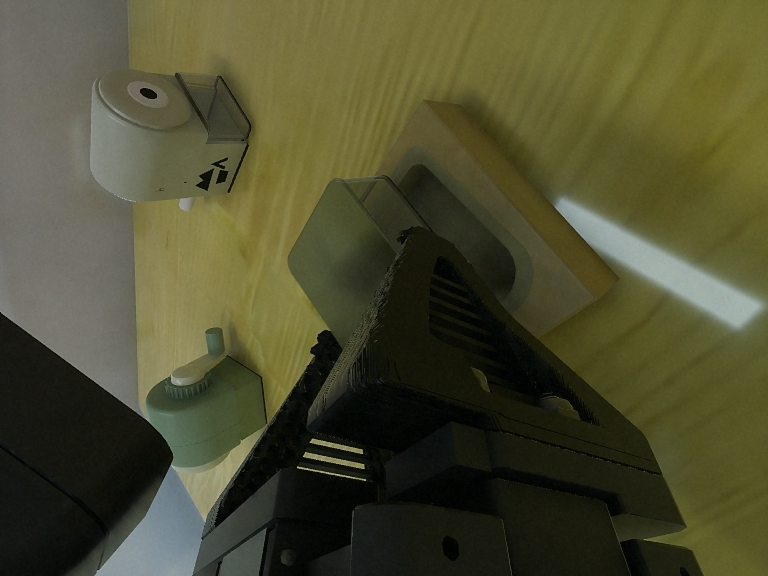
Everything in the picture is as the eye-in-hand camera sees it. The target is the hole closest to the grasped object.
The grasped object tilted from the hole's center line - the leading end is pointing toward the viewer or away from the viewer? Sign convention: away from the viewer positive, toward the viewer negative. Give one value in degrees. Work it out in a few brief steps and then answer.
If it were straight, the grasped object would be seen about 42° from end-on
It's seen about 41° from end-on
Its tail end leans 42 - 41 = 1° toward the viewer, so its leading end points away from the viewer
Answer: 1
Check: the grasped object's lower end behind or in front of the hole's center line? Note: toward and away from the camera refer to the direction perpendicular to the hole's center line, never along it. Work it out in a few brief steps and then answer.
Leading end at (395, 270), hole at (429, 259)
Gap along the axis ≈ 12.2 mm
Pushed straight in, it lands at (414, 264)
Its miss has a component of 15.1 px away from the viewer
Scale that way ≈ 1.97 px/mm
Offset = 15.1 / 1.97 = 7.7 mm
Answer: behind
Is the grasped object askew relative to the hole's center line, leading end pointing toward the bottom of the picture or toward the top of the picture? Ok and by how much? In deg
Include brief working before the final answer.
Leading end at (395, 270)
20 mm back along its center line: (359, 283)
If it were straight, that would be at (358, 283)
The difference has a component of 0.8 px toward the bottom of the picture
At about 2.87 px/mm, that's 0.8 / 2.87 = 0.3 mm
Its tail end leans asin(0.3 / 20) = 1° that way, so its leading end points toward the top of the picture
Answer: up, 1°
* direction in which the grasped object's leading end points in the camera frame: [0.64, -0.26, 0.72]
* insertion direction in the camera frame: [0.66, -0.25, 0.71]
